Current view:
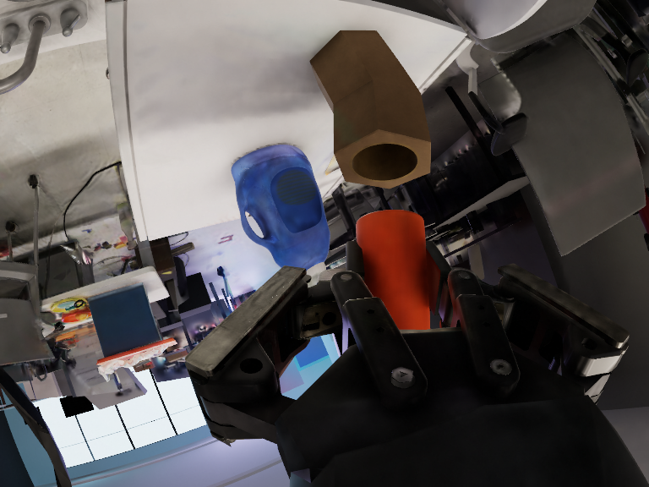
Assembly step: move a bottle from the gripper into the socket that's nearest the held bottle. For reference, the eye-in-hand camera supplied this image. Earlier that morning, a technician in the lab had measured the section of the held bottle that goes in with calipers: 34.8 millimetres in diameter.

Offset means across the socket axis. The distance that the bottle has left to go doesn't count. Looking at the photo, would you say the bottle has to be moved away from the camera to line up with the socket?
Yes
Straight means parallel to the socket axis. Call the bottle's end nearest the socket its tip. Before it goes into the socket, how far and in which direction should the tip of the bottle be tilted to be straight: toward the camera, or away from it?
4° away from the camera
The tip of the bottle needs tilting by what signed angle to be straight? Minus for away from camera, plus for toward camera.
-4°
